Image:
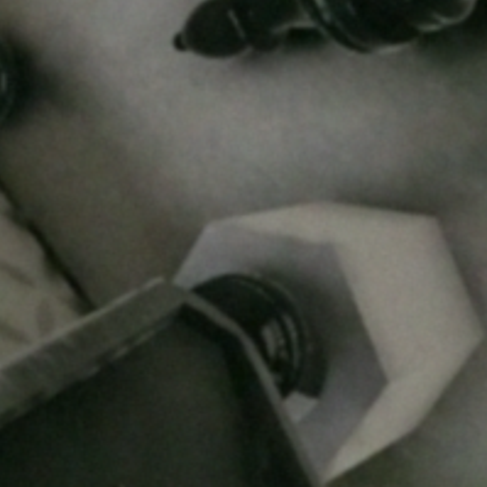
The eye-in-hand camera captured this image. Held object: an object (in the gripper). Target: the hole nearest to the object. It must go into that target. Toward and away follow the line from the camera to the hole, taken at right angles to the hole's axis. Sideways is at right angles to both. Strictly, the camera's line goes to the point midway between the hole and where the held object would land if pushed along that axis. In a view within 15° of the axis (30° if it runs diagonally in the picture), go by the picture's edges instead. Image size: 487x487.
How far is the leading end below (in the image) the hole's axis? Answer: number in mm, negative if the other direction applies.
-2.2

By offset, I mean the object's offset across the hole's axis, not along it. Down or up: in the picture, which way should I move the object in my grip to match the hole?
down

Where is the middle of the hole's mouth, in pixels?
[259, 355]

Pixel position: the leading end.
[246, 339]

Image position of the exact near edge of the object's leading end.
[305, 318]

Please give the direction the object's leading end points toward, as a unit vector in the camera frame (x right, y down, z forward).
[0.42, -0.08, 0.90]

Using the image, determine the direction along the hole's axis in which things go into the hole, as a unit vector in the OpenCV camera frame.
[0.45, 0.00, 0.89]

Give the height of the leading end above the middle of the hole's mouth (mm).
1.6

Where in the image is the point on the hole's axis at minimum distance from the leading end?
[252, 358]

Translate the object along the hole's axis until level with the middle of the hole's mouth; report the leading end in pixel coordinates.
[254, 337]
